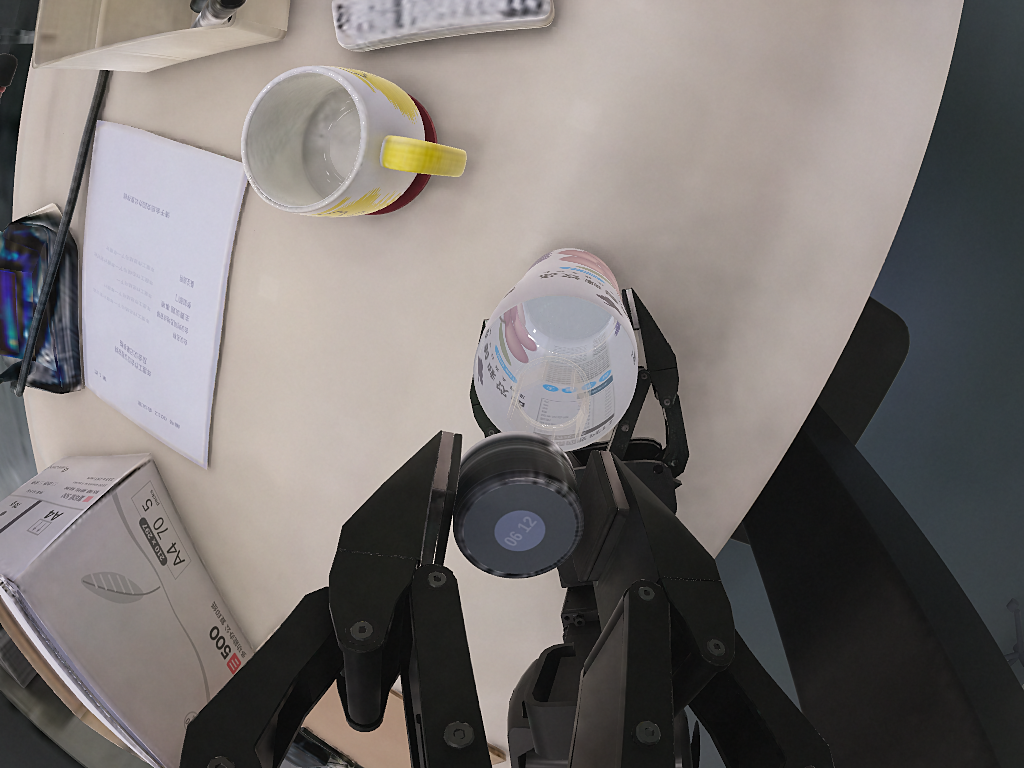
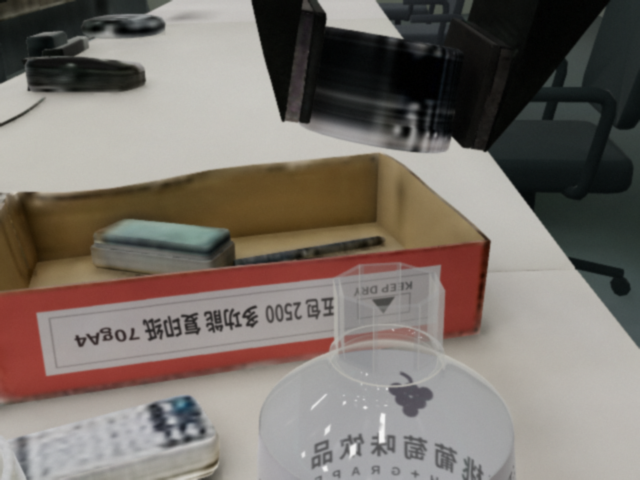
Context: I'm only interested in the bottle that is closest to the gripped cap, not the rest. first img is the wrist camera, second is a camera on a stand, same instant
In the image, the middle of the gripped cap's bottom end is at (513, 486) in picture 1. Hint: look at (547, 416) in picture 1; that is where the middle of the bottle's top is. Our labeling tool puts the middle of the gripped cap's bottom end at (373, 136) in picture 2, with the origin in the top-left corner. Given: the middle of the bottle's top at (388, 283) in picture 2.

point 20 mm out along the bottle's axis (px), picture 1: (540, 447)
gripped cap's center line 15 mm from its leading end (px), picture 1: (518, 518)
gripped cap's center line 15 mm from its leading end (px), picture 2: (387, 64)
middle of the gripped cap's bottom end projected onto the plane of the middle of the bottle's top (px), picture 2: (372, 292)
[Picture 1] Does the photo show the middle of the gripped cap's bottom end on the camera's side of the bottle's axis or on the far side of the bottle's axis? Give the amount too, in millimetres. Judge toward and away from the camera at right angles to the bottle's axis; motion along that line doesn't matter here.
4 mm to the far side
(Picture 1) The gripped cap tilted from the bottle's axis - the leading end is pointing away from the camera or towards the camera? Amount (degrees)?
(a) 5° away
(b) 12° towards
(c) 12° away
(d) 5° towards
a
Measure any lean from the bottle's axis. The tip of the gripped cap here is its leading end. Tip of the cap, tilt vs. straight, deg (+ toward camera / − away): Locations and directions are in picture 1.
-5°
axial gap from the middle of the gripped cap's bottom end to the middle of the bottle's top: 36 mm
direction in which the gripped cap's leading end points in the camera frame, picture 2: [-0.17, 0.95, 0.26]
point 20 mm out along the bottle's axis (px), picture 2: (389, 202)
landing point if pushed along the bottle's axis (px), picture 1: (530, 423)
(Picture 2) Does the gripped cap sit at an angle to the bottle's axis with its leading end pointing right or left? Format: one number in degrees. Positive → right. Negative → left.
-10
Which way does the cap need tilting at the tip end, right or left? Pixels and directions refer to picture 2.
Right
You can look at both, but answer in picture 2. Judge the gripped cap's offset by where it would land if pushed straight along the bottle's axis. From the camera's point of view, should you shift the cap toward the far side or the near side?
The far side
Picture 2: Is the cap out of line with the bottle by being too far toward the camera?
Yes
